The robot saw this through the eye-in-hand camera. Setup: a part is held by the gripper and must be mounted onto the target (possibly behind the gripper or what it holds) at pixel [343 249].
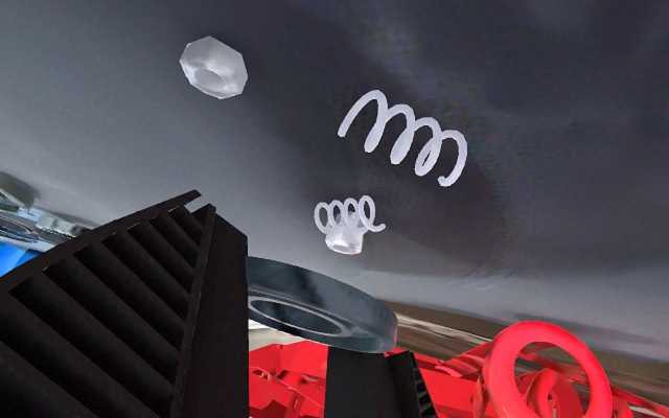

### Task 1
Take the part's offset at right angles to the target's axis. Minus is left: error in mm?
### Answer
-7 mm
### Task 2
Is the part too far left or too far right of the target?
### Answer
left
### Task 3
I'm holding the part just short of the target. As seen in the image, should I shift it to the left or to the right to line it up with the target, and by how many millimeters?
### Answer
To the right, 7 mm
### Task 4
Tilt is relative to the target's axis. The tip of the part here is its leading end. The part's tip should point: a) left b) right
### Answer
a
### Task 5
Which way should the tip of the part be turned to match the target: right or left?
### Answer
Left
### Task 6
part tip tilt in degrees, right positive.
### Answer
3
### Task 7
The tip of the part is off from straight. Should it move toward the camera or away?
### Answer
toward
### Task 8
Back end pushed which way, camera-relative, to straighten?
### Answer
Away from the camera.
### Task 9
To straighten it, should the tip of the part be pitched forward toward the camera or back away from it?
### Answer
The tip should be pitched forward toward the camera.
